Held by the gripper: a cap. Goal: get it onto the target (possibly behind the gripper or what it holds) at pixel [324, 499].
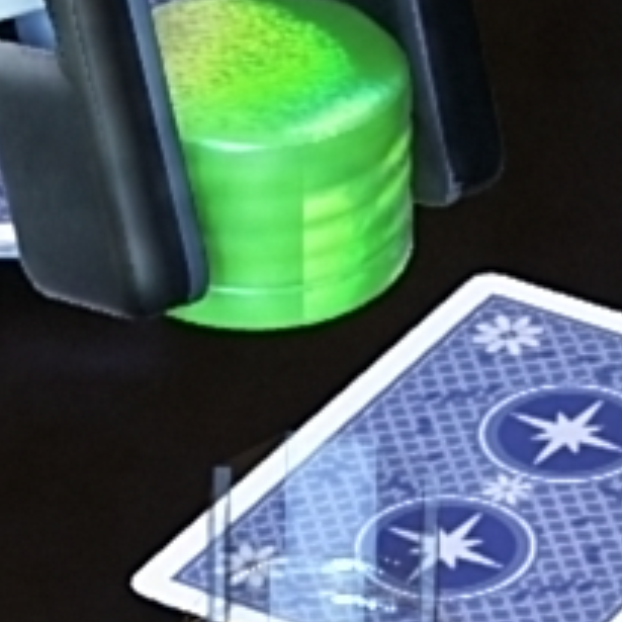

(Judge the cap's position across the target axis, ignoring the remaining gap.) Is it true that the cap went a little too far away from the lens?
Yes

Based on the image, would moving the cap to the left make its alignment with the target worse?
Yes

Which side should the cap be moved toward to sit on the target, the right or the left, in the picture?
right

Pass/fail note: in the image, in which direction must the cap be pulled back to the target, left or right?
Right
